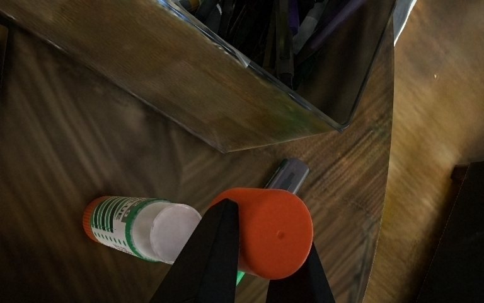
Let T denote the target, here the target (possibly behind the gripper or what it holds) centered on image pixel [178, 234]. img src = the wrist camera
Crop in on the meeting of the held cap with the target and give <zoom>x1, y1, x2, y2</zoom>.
<zoom>120, 93, 330, 303</zoom>
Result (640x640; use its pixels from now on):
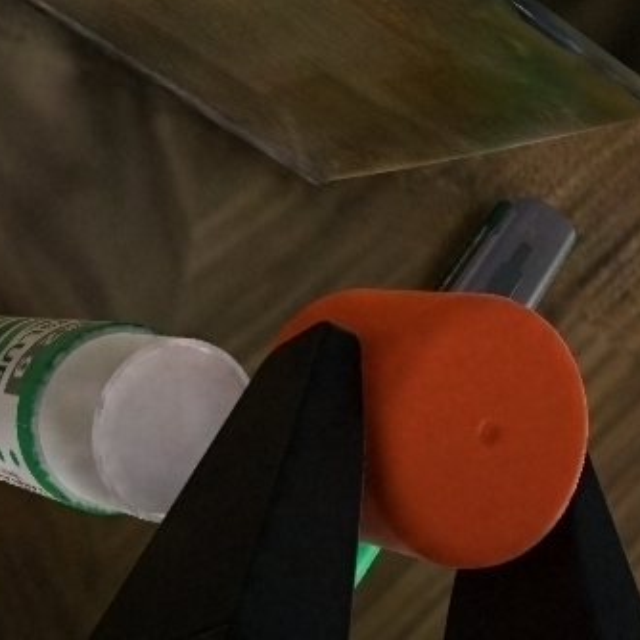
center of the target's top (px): (179, 430)
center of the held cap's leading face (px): (359, 410)
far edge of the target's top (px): (259, 443)
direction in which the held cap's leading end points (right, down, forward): [-0.53, 0.05, 0.85]
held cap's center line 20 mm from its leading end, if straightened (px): (469, 426)
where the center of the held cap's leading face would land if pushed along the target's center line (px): (217, 390)
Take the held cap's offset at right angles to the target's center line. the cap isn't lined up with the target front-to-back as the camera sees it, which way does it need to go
forward, toward the camera
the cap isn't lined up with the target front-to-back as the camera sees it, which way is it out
back, away from the camera
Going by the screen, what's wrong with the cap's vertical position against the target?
It's high
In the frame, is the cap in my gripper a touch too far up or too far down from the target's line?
up
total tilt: 1°
